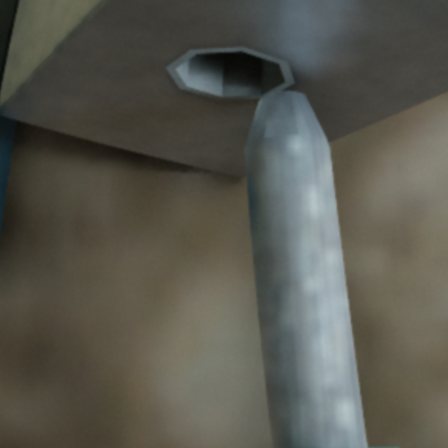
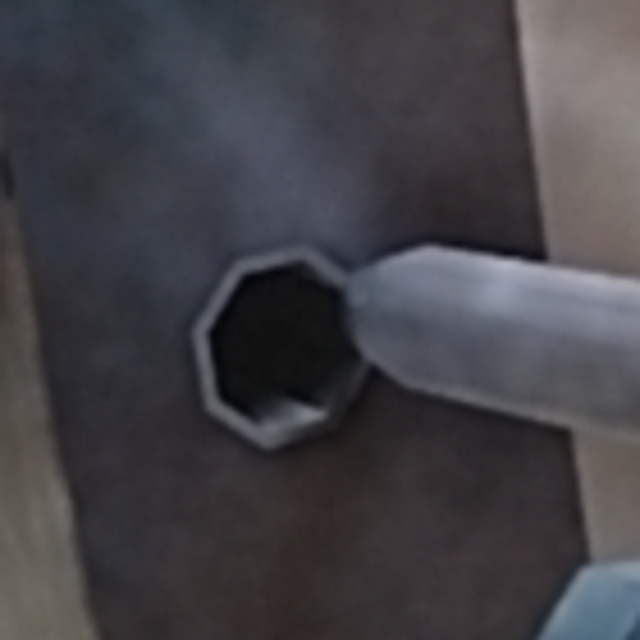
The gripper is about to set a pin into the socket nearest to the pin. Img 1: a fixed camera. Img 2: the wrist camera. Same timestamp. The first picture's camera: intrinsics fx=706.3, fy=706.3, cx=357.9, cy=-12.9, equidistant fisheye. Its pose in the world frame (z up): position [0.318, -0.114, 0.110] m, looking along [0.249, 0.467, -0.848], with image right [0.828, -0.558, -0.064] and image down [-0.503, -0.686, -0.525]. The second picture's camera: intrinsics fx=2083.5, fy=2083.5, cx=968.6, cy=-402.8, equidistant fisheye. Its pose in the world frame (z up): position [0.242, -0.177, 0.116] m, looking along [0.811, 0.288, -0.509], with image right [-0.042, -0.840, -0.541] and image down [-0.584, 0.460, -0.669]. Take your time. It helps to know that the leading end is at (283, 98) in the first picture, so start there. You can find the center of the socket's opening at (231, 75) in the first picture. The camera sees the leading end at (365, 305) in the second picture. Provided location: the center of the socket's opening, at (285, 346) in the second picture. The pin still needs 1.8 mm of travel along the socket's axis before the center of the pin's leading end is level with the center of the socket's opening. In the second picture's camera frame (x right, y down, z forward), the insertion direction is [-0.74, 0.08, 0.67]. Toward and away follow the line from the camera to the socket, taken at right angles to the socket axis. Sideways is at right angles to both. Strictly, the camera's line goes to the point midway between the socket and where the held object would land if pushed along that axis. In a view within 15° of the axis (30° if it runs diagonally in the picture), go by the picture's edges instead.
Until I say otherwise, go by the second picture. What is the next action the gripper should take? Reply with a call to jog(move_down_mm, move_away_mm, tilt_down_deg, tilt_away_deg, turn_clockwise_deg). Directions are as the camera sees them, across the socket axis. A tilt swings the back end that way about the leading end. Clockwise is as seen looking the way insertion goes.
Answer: jog(4.8, -3.9, 4, -3, 0)
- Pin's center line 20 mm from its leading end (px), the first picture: (300, 273)
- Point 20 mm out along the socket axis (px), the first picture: (225, 252)
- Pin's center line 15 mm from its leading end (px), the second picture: (500, 334)
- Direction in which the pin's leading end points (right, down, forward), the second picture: [-0.79, 0.12, 0.61]
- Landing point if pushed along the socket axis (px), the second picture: (352, 300)
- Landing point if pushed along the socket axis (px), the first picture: (283, 83)
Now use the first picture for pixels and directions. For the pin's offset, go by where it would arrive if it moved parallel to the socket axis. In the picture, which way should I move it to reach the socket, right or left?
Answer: left
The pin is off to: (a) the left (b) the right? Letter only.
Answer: b
